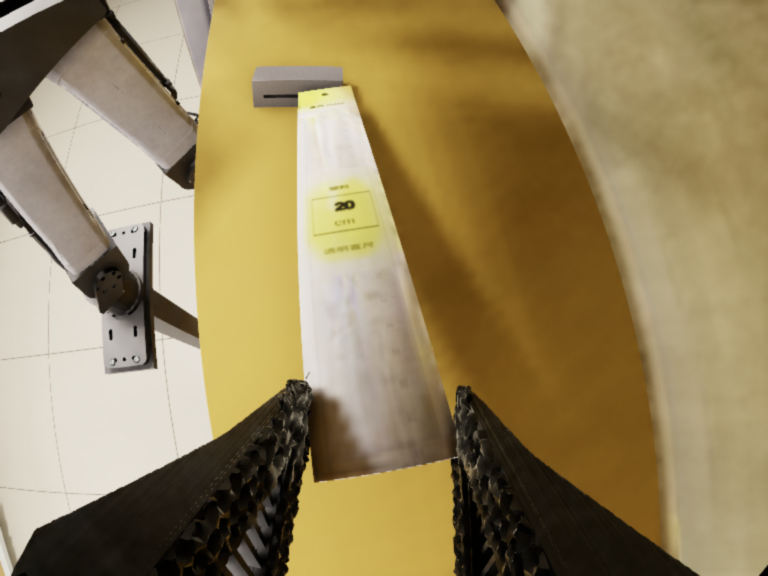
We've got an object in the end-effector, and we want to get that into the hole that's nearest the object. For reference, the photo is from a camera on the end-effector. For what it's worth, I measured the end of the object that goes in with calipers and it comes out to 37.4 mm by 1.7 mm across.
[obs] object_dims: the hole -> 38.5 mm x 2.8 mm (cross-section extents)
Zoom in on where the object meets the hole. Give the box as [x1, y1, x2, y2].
[240, 50, 430, 240]
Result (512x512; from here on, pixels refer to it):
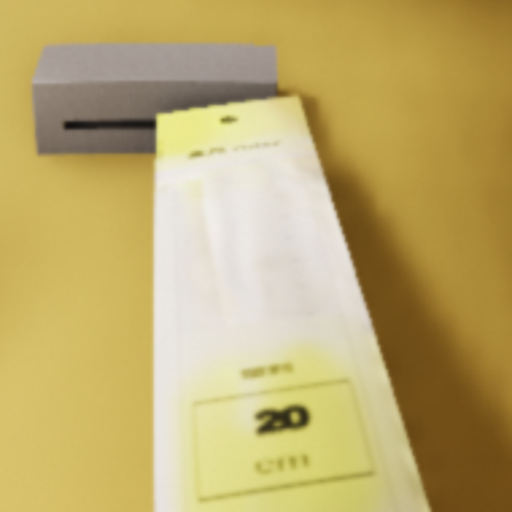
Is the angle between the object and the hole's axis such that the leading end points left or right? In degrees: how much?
Left, 2°
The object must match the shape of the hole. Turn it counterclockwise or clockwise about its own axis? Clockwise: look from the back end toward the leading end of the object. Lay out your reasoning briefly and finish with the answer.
Across its leading end, its midline runs from (157, 116) to (298, 97)
Matched to the hole, that would run from (156, 106) to (298, 107)
So it's rolled about 9° counterclockwise
Answer: Clockwise
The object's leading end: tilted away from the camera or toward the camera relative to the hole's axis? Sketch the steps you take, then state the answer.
If it were straight, the object would be seen about 29° from end-on
It's seen about 19° from end-on
Its back end leans 29 - 19 = 10° toward the camera, so its leading end points away from the camera
Answer: Away
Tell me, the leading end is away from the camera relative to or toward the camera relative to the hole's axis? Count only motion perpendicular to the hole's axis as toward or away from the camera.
Toward
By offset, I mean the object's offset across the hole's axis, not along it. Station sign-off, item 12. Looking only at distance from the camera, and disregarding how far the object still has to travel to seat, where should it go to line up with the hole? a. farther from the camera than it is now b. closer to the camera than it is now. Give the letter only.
a
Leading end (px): (227, 106)
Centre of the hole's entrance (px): (134, 124)
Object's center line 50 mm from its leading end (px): (238, 178)
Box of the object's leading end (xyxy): [157, 95, 298, 118]
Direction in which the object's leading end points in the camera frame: [-0.17, -0.75, 0.64]
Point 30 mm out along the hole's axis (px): (124, 182)
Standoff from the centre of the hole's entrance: 2.0 mm
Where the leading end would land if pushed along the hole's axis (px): (227, 102)
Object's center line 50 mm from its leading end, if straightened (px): (224, 209)
